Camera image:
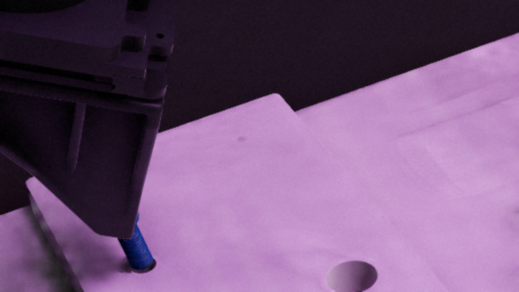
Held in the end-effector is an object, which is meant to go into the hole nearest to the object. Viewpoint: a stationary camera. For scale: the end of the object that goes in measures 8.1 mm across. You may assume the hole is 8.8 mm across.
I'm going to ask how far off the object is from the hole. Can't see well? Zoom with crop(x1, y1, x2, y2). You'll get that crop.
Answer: crop(90, 182, 200, 292)
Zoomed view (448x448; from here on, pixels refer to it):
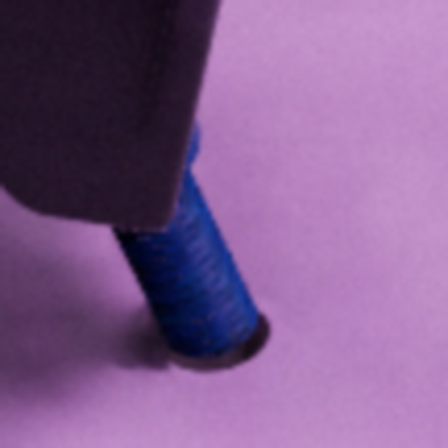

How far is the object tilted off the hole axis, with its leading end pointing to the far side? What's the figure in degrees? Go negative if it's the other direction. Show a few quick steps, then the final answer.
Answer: If it were straight, the object would be seen about 53° from end-on
It's seen about 50° from end-on
Its upper end leans 53 - 50 = 3° to the near side, so its leading end points to the far side
Final answer: 3

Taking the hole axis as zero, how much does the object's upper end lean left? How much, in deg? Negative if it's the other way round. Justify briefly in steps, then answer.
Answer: Leading end at (213, 327)
10 mm back along its center line: (173, 245)
If it were straight, that would be at (191, 235)
The difference has a component of 20.1 px left
At about 11.97 px/mm, that's 20.1 / 11.97 = 1.7 mm
Its upper end leans asin(1.7 / 10) = 10° that way, so its leading end points right
Final answer: 10

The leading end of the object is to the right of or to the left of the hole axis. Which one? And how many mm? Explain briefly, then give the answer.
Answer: Leading end at (213, 327), hole at (217, 336)
Gap along the axis ≈ 0.9 mm
Pushed straight in, it lands at (215, 336)
Its miss has a component of 1.9 px left
Scale that way ≈ 11.84 px/mm
Offset = 1.9 / 11.84 = 0.2 mm
Final answer: Left, 0.2 mm

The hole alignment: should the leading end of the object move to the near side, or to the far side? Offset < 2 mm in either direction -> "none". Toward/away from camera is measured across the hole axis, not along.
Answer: none
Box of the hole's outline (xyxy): [165, 303, 268, 370]
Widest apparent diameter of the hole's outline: 105 px
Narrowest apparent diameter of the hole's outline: 63 px
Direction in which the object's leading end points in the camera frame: [0.29, 0.74, 0.61]
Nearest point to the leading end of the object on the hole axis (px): (215, 328)
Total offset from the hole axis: 0.2 mm
